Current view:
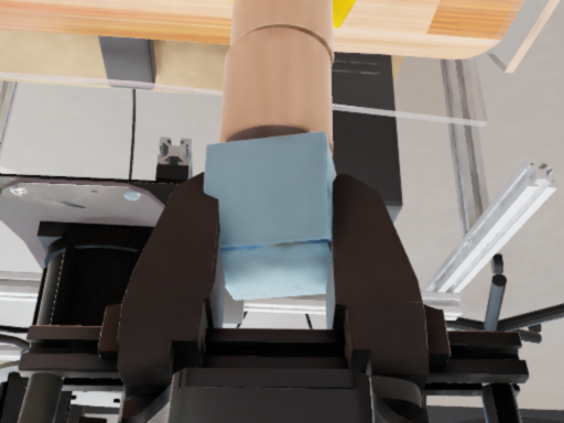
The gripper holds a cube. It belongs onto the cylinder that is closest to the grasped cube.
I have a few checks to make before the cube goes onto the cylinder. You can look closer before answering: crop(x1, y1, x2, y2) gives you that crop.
crop(170, 80, 400, 310)
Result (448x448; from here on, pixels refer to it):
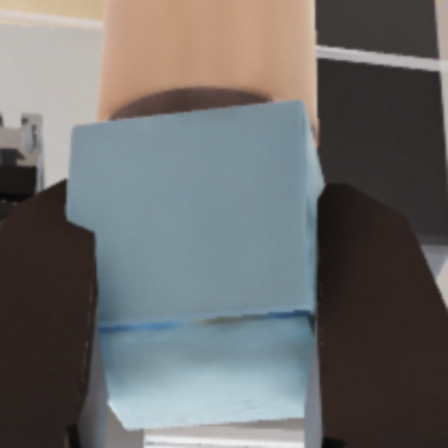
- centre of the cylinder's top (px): (206, 149)
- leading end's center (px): (210, 175)
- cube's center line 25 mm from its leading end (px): (207, 351)
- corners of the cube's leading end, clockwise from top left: (68, 121), (304, 95), (334, 223), (131, 242)
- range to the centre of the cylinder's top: 17.1 cm
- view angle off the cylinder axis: 58°
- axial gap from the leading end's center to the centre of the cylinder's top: 3 mm
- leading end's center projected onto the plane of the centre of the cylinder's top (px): (210, 153)
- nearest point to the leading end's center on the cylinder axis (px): (206, 172)

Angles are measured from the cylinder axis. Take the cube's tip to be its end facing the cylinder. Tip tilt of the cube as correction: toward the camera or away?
As correction, the tip should be tilted 2° toward the camera.

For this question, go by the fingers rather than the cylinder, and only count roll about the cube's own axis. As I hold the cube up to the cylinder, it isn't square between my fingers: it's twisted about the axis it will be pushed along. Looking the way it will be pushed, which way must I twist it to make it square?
Clockwise

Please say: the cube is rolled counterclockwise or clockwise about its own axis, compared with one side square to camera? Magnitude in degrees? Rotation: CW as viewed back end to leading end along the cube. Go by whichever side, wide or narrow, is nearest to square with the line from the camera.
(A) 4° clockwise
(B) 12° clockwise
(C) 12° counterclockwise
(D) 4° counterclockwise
C

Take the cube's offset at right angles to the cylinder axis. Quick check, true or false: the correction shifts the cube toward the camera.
True

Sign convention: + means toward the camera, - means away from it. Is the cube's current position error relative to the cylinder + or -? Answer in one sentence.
The error is -.
